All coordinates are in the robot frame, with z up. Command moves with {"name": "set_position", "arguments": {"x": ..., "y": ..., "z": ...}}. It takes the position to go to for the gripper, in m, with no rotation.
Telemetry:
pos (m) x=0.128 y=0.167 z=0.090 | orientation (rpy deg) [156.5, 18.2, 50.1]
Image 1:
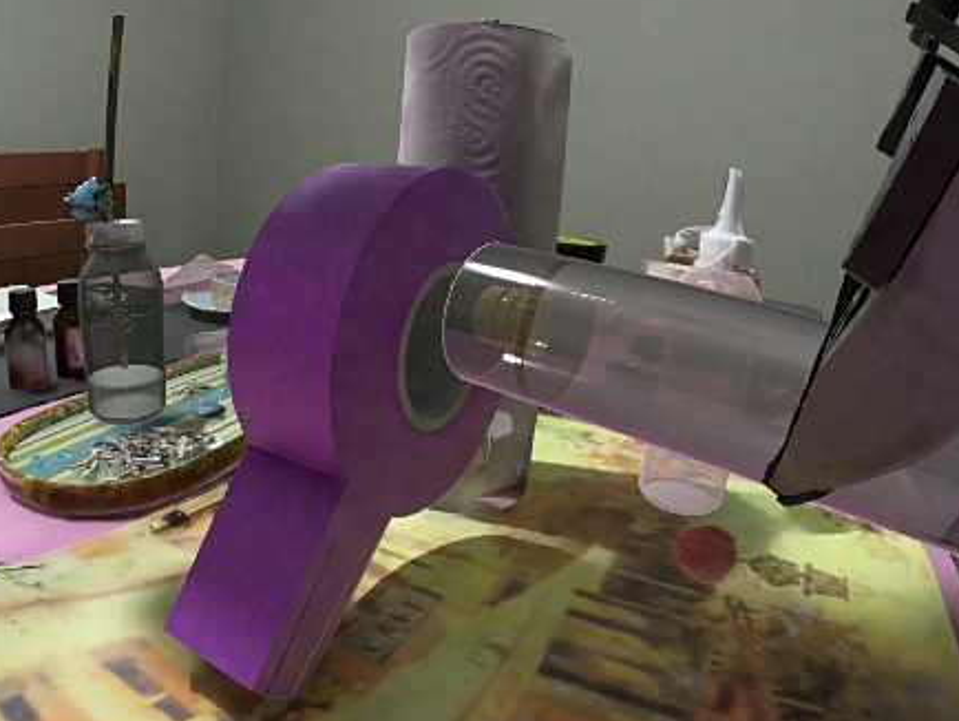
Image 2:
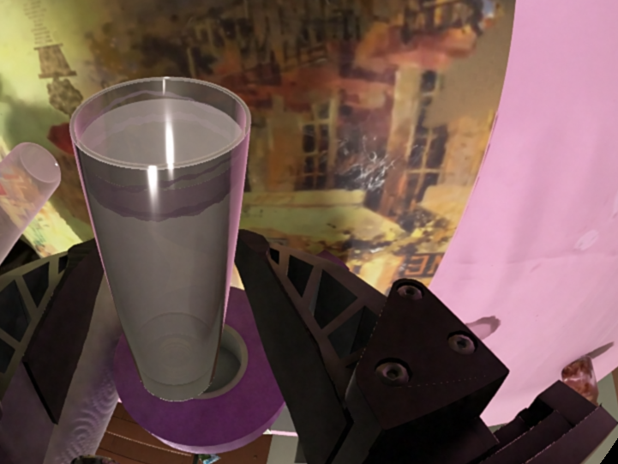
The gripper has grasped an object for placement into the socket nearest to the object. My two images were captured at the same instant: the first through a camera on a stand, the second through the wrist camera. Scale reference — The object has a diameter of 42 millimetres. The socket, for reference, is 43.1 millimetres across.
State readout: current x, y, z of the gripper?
x=0.128 y=0.167 z=0.090

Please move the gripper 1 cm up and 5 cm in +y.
{"name": "set_position", "arguments": {"x": 0.128, "y": 0.217, "z": 0.100}}
